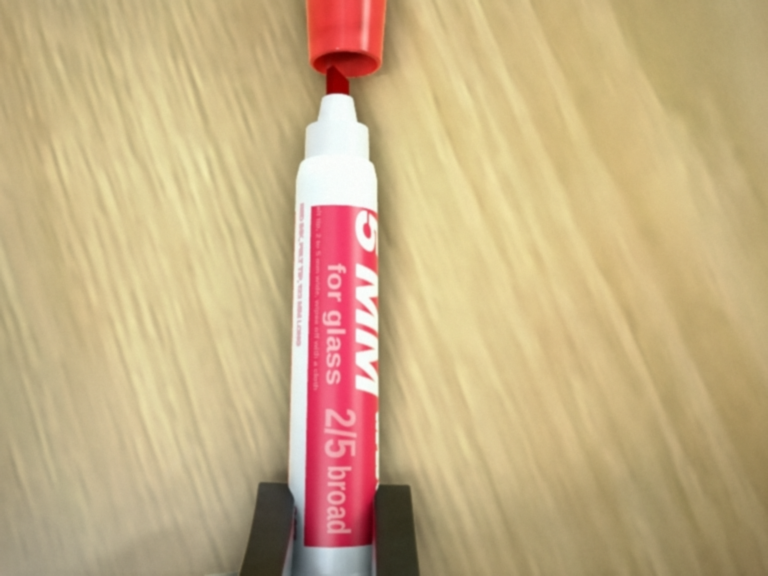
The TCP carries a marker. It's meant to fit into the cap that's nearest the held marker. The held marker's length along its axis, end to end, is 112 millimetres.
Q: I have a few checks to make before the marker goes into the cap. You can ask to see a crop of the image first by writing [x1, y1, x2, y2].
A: [210, 30, 420, 240]
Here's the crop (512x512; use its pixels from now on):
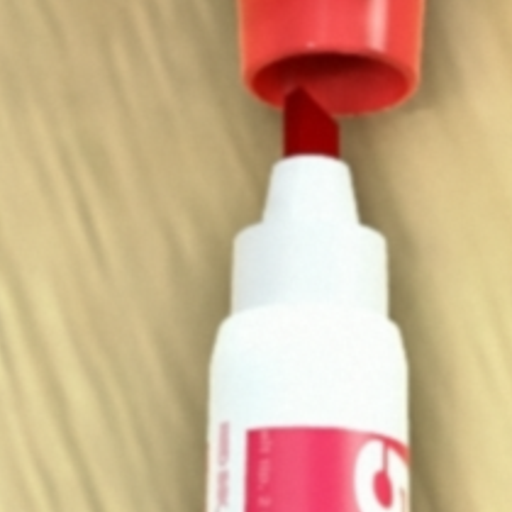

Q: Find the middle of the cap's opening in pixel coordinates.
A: [329, 83]

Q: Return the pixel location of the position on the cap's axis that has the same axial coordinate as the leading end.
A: [329, 96]

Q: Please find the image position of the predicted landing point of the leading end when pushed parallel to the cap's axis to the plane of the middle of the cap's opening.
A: [304, 82]

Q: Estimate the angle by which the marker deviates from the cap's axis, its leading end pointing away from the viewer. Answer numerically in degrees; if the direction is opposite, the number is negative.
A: 0
